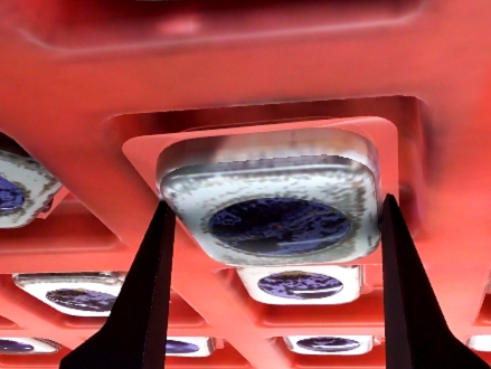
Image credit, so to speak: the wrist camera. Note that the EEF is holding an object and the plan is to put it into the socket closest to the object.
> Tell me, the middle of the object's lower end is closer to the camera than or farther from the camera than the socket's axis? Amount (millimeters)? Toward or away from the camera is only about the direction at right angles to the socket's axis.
closer, 6.1 mm

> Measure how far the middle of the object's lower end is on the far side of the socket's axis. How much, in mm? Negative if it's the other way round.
-6.1

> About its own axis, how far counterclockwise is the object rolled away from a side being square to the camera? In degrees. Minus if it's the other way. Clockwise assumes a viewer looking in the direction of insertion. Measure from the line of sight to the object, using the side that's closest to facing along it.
11

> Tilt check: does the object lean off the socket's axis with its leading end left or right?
left

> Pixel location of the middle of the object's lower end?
[280, 181]

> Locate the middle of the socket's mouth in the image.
[287, 189]

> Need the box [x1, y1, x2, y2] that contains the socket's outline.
[90, 93, 438, 248]

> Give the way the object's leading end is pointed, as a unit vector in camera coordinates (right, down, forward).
[0.00, -0.87, 0.49]

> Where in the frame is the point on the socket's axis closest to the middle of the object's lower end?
[287, 196]

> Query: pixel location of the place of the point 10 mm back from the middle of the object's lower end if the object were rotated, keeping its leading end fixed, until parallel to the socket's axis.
[277, 229]

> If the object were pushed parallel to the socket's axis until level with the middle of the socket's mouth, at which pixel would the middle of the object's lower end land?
[280, 174]
